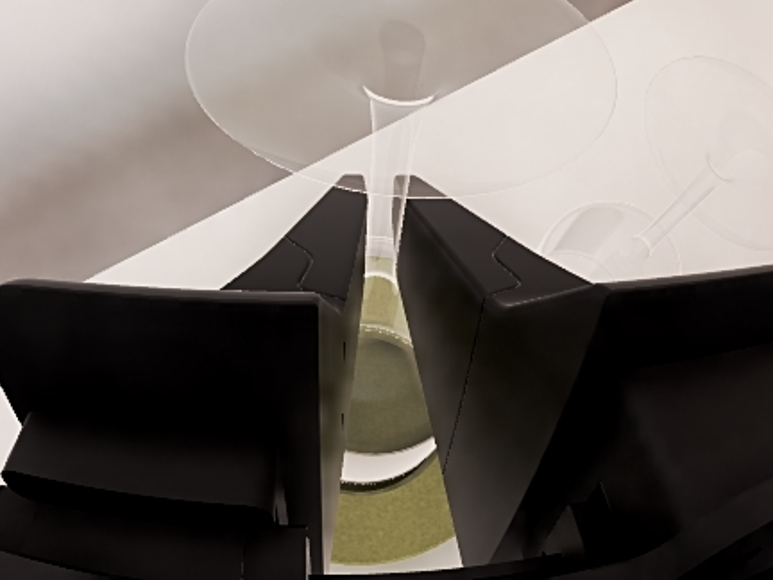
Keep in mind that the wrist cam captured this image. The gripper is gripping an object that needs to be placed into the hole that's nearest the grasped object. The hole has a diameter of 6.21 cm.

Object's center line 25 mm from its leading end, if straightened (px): [362, 391]
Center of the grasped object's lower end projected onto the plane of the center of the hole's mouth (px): [361, 407]
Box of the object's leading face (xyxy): [274, 327, 446, 484]
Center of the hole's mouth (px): [360, 405]
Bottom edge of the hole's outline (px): [361, 495]

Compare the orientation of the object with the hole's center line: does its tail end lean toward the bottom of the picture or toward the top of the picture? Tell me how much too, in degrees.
13° up
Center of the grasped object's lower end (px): [361, 402]

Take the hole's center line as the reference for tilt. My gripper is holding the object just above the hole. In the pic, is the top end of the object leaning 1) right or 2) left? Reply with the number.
1
